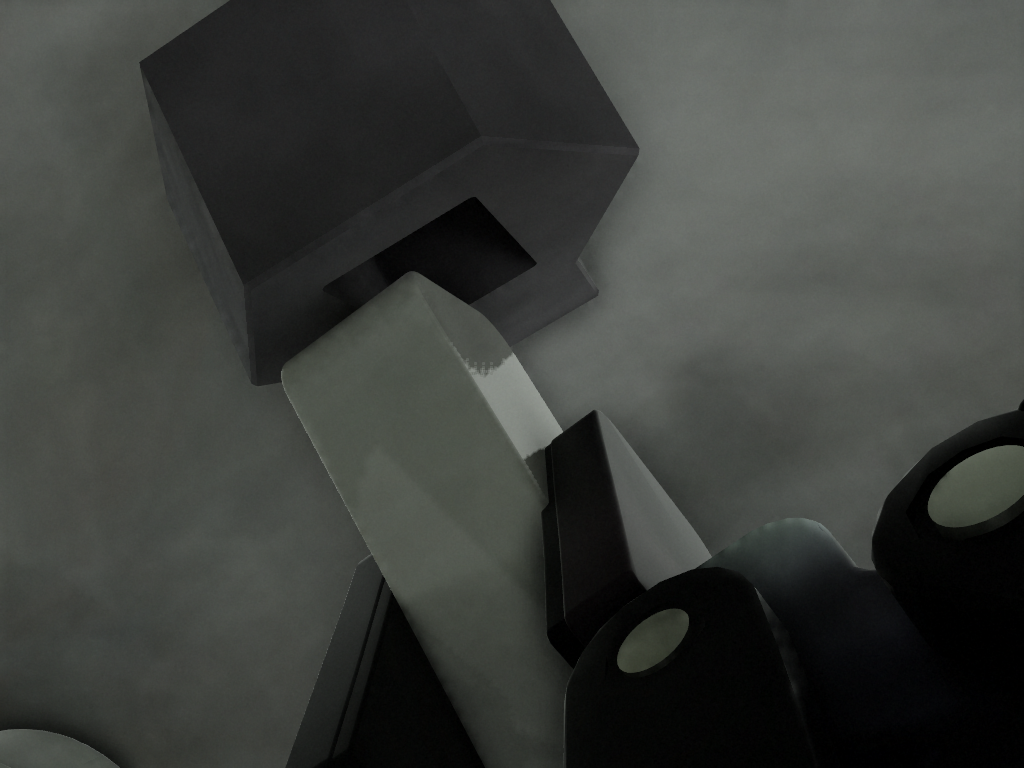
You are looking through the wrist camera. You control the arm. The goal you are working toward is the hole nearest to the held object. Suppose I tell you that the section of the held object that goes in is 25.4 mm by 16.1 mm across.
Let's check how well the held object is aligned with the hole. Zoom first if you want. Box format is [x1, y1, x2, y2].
[70, 30, 640, 600]
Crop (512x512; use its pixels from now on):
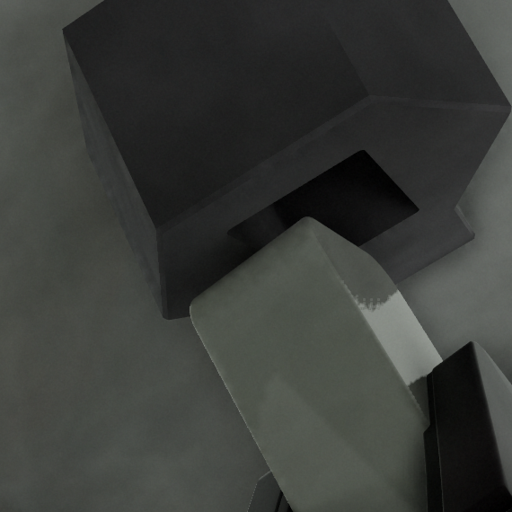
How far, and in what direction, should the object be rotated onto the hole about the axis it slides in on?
3 degrees clockwise
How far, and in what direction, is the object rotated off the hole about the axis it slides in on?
3 degrees counterclockwise
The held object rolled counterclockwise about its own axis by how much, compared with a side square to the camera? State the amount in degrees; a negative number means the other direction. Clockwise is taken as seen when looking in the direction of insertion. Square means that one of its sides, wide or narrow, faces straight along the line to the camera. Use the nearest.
16
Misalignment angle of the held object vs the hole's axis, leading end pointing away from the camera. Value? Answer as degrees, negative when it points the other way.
6
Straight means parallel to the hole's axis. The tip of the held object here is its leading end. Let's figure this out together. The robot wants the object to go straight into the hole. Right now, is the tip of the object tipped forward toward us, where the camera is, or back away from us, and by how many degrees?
Back away from us, 6 degrees.
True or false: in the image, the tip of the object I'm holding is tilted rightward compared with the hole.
False
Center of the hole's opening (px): (333, 220)
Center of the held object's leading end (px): (287, 273)
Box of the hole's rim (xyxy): [224, 147, 420, 275]
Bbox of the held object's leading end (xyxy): [181, 205, 375, 327]
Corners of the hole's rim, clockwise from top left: (224, 233), (363, 147), (420, 210), (310, 275)
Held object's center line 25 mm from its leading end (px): (394, 458)
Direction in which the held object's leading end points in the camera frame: [-0.50, -0.81, 0.32]
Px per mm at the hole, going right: 8.5
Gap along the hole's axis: 3.4 mm
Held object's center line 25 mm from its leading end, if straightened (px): (384, 467)
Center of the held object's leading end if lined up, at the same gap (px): (345, 244)
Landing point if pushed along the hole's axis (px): (274, 249)
